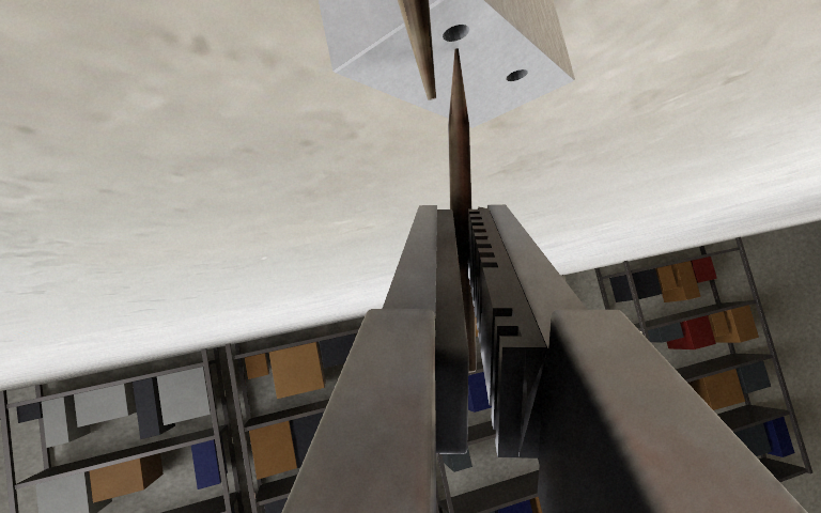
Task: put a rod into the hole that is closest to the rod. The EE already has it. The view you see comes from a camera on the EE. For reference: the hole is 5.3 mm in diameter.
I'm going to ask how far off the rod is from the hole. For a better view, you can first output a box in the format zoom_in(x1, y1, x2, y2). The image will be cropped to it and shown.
zoom_in(340, 0, 560, 220)
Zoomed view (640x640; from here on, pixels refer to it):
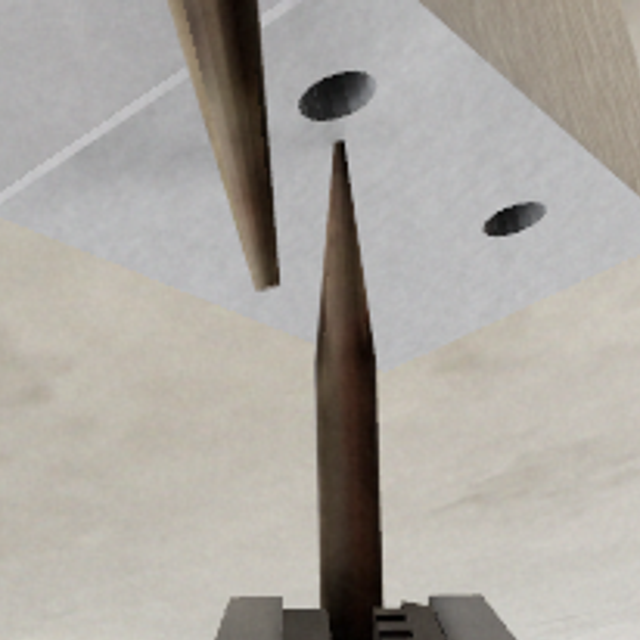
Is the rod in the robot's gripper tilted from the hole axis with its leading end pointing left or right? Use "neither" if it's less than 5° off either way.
right
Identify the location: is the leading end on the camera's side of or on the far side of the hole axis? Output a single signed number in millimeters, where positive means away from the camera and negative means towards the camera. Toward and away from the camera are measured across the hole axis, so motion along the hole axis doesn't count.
+5
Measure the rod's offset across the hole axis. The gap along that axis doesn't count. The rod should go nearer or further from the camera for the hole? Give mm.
Nearer, 5 mm.
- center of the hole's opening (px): [337, 96]
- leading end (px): [339, 143]
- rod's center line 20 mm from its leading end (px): [346, 420]
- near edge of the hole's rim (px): [332, 74]
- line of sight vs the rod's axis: 62°
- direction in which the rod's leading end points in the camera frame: [-0.02, -1.00, 0.08]
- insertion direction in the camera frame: [-0.21, -0.97, 0.13]
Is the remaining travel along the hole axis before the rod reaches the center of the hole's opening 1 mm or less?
yes
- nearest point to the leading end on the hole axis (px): [339, 102]
